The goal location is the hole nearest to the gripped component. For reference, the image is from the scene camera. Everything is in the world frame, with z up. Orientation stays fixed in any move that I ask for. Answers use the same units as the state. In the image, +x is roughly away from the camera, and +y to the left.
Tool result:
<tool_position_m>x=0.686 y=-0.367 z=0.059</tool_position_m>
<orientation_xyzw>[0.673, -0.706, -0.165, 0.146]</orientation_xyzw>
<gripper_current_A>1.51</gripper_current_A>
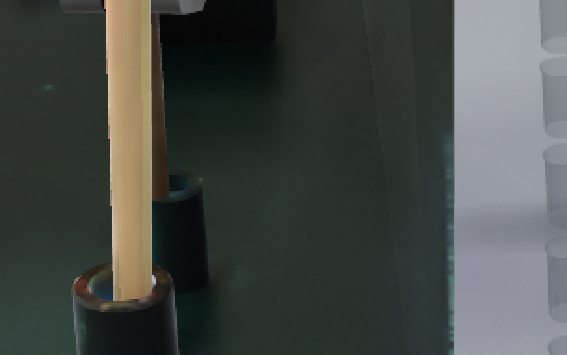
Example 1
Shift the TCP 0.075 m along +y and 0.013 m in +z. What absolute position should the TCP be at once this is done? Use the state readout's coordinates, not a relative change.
x=0.686 y=-0.292 z=0.072
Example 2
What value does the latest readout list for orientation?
[0.673, -0.706, -0.165, 0.146]
